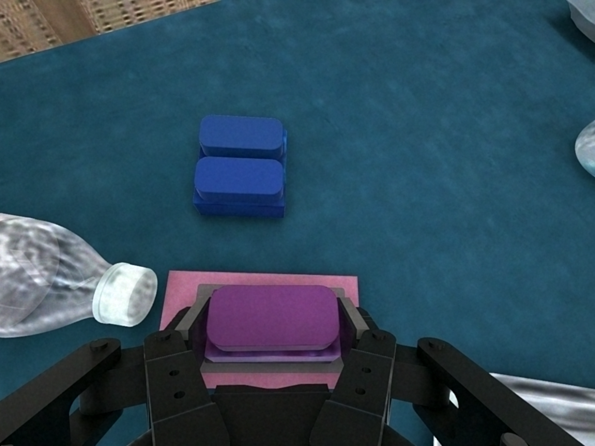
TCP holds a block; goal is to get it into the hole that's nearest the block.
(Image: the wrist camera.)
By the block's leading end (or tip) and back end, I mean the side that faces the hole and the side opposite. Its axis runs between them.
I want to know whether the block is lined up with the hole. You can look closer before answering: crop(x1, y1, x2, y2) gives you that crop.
crop(110, 176, 380, 446)
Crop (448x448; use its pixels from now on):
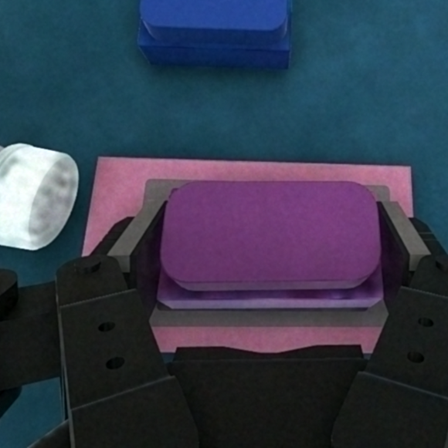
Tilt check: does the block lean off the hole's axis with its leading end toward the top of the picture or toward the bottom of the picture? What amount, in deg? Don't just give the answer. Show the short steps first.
Leading end at (274,256)
30 mm back along its center line: (275,234)
If it were straight, that would be at (274,257)
The difference has a component of 23.2 px toward the top of the picture
At about 3.96 px/mm, that's 23.2 / 3.96 = 5.9 mm
Its back end leans asin(5.9 / 30) = 11° that way, so its leading end points toward the bottom of the picture
Final answer: 11 deg down
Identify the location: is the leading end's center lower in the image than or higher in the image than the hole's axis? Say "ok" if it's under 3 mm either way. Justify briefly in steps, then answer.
Leading end at (274,256), hole at (266,251)
Gap along the axis ≈ 5.3 mm
Pushed straight in, it lands at (274,256)
Its miss has a component of 4.7 px toward the bottom of the picture
Scale that way ≈ 3.2 px/mm
Offset = 4.7 / 3.2 = 1.5 mm
Final answer: ok
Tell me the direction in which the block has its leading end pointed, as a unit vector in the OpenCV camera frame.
[-0.07, 0.51, 0.86]
